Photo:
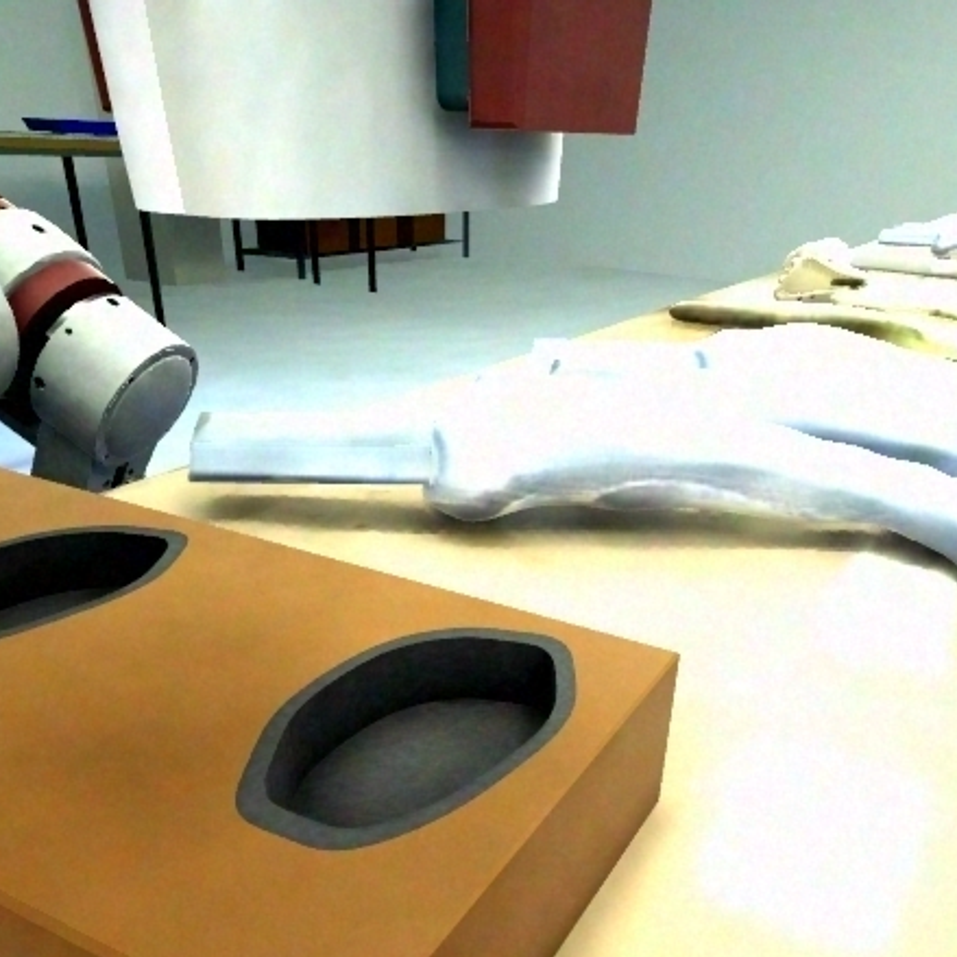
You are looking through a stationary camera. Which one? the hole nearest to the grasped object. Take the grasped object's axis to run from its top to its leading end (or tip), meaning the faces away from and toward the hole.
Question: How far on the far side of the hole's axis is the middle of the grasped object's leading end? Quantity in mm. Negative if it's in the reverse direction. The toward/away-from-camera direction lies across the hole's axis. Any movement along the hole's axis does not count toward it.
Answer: -6.1
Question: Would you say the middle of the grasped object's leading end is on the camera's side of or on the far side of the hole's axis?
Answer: camera's side
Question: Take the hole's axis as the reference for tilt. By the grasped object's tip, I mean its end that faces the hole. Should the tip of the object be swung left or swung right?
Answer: It should be swung left.
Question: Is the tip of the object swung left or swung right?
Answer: It's swung right.
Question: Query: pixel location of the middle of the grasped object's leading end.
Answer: [375, 198]
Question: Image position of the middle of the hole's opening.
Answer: [422, 712]
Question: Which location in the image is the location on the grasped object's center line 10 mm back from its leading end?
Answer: [366, 63]
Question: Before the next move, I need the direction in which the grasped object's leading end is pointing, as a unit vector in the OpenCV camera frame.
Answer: [-0.03, 0.84, 0.53]
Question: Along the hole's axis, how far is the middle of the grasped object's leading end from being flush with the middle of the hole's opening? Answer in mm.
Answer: 59.2 mm
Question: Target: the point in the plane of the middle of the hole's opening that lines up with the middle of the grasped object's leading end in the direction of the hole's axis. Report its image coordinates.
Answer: [397, 740]
